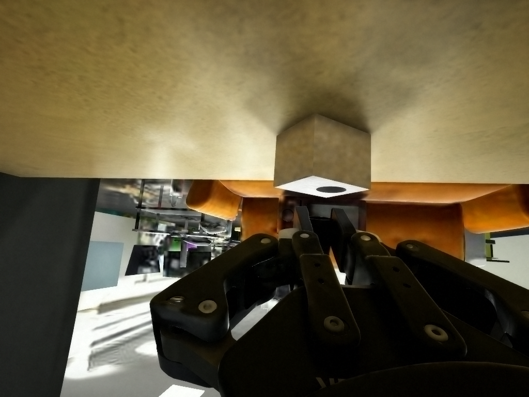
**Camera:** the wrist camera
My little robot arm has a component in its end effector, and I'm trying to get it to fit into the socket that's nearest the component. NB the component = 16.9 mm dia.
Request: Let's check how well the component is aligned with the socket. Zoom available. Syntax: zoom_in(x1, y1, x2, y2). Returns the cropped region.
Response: zoom_in(270, 150, 370, 250)
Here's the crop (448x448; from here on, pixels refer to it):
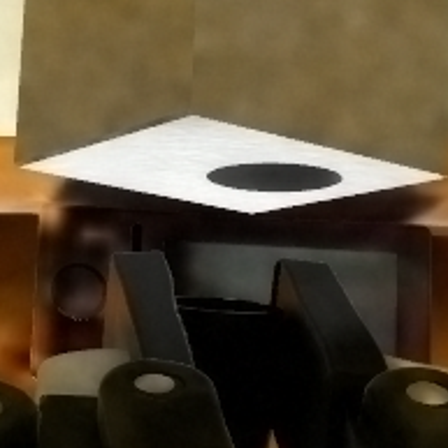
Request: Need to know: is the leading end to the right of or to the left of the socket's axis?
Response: left
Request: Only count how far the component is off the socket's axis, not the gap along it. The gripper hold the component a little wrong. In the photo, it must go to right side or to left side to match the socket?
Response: Right side
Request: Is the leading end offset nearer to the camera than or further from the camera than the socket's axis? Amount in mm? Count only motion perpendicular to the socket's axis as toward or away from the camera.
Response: 12.4 mm nearer
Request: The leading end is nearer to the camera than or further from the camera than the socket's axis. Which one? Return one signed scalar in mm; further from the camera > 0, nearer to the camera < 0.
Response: -12.4
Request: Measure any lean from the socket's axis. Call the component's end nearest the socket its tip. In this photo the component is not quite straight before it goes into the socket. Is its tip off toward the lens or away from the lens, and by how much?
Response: Toward the lens, 13.6°
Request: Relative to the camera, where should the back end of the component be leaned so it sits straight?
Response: Toward the camera
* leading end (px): [219, 304]
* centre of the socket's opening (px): [273, 178]
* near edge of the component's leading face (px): [217, 311]
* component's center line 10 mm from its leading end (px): [214, 377]
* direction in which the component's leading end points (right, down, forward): [0.05, -1.00, -0.06]
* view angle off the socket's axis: 77.1°
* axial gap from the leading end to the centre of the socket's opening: 20.5 mm
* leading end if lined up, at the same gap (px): [270, 317]
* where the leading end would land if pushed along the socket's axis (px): [224, 157]
